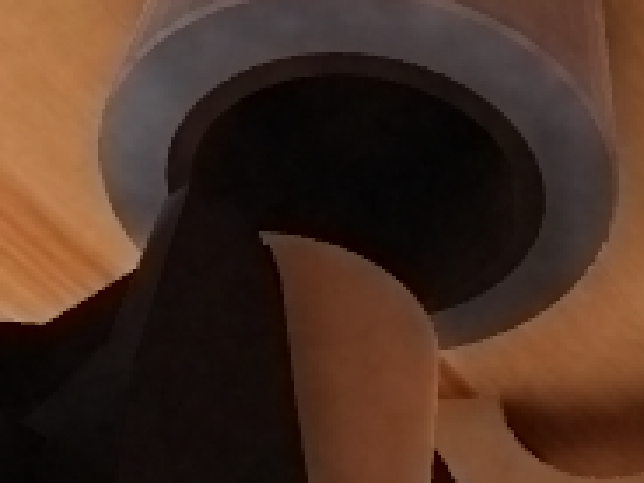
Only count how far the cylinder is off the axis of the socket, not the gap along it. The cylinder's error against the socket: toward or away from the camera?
Away

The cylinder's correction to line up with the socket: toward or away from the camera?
Toward

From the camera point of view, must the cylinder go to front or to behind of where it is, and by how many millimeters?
To front, 7.5 mm

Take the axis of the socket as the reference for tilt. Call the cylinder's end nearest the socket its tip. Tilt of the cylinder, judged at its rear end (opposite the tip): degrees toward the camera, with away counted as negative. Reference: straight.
6°

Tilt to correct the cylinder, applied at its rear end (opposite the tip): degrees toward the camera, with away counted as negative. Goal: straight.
-6°

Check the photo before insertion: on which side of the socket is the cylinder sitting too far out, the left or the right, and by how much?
The left, 4.2 mm

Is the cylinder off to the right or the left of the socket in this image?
The left
